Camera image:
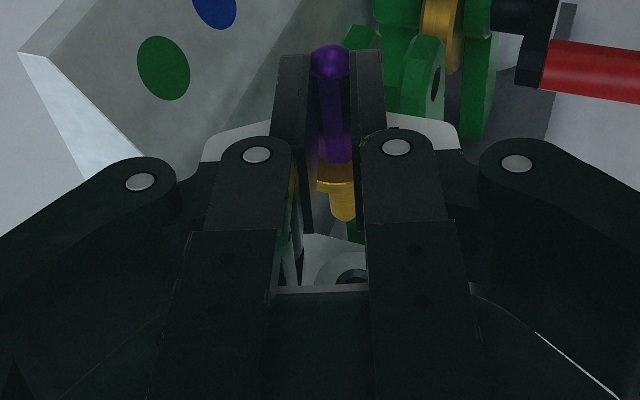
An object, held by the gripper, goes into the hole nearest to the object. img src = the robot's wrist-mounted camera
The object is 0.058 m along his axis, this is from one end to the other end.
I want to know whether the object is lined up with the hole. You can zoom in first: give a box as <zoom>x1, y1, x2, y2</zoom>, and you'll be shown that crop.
<zoom>230, 70, 470, 310</zoom>
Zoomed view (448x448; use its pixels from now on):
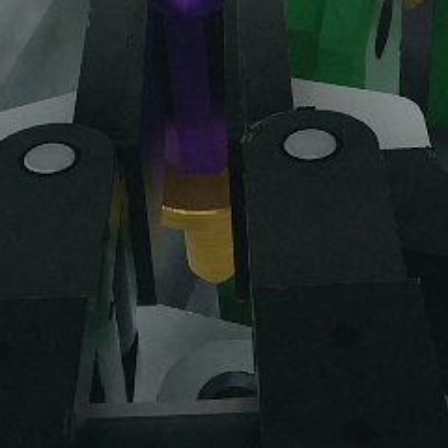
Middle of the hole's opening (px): (234, 403)
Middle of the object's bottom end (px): (216, 270)
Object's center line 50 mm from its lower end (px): (191, 16)
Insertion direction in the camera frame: [0.10, 0.63, 0.77]
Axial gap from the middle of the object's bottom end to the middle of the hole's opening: 30.3 mm
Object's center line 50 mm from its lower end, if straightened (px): (186, 12)
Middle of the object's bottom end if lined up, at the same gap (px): (222, 291)
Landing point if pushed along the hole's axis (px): (229, 382)
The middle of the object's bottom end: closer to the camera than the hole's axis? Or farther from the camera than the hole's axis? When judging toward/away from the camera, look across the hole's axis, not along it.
Farther
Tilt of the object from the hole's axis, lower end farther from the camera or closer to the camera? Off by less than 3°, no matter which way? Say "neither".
neither
